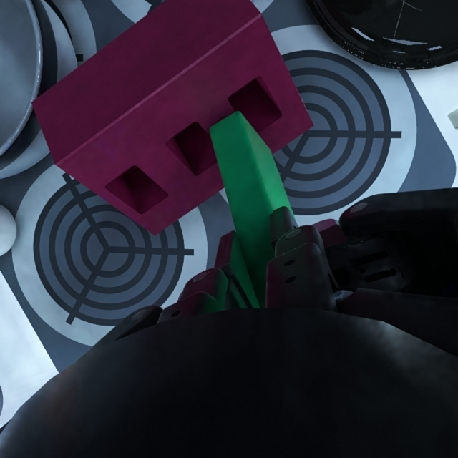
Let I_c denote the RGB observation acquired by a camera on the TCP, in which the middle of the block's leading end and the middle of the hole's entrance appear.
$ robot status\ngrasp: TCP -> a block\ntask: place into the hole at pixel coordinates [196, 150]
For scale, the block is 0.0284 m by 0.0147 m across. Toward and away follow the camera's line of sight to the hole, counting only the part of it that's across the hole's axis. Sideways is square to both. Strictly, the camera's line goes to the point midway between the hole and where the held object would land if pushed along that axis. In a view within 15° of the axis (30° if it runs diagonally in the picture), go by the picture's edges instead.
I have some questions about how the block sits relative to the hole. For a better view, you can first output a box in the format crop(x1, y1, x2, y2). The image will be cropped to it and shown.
crop(150, 10, 370, 230)
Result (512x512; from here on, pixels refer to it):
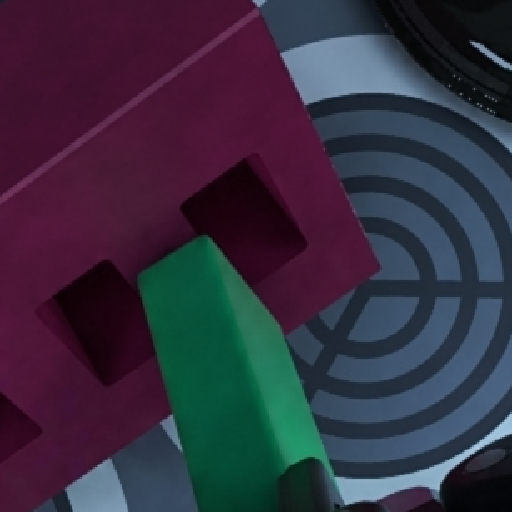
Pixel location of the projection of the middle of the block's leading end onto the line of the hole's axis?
(121,350)
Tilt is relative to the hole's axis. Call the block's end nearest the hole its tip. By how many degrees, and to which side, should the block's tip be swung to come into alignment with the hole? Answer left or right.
11 degrees, left
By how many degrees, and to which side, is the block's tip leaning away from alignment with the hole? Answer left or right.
11 degrees, right
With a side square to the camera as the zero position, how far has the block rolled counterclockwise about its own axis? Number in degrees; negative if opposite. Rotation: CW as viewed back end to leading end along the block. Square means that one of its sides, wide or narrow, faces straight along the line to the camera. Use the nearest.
17
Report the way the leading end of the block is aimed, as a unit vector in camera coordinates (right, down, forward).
[-0.20, -0.76, 0.61]
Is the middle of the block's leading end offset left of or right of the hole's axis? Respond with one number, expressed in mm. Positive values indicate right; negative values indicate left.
18.1
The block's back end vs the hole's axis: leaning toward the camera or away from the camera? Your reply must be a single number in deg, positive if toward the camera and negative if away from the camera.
9
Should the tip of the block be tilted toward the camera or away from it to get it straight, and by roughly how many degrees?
Toward the camera, 9°
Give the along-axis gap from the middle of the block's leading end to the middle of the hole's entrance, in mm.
6.3 mm
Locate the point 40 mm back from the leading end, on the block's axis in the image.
(262,467)
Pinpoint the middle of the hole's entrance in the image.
(107,326)
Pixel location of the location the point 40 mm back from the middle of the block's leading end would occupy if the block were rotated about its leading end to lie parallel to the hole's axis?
(317,463)
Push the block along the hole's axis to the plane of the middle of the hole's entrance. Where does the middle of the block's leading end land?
(194,276)
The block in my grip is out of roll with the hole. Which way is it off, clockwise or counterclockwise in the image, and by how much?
Counterclockwise, by 5°.
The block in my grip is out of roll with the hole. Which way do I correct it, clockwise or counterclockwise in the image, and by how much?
Clockwise, by 5°.
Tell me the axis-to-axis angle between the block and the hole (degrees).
14 degrees
